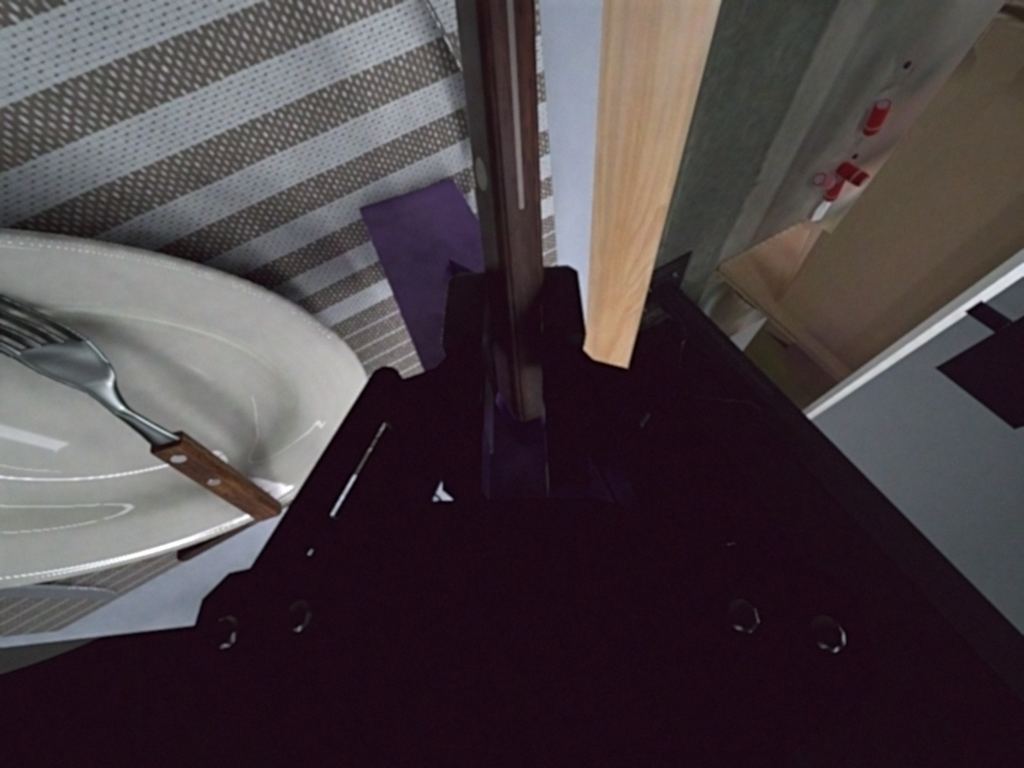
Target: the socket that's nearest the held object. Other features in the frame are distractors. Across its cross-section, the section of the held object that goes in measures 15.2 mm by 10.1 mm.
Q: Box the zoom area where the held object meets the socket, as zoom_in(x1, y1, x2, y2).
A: zoom_in(430, 240, 690, 500)
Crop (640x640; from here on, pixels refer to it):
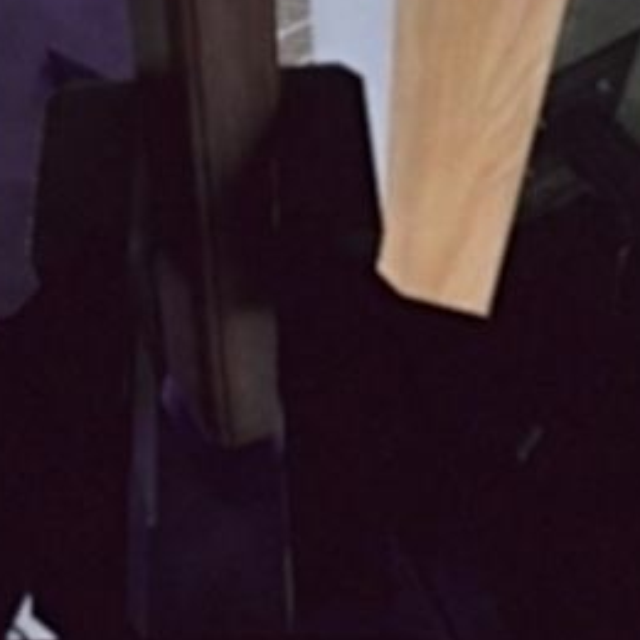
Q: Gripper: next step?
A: Swing the held object's back end 22 deg to the near side, pivoting on its leading end. Then push it straight in.
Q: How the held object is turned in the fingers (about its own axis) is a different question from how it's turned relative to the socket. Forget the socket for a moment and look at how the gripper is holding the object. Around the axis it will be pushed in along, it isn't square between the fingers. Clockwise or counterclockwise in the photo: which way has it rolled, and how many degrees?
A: counterclockwise, 24 degrees
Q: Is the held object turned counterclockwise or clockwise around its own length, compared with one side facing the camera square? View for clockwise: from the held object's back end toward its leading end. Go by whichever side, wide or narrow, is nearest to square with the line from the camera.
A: counterclockwise
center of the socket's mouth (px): [242, 419]
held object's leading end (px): [228, 412]
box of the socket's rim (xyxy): [162, 340, 325, 506]
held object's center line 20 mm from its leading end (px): [218, 265]
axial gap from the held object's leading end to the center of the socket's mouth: 2.5 mm
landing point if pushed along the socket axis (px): [228, 422]
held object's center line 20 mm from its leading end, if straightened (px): [223, 321]
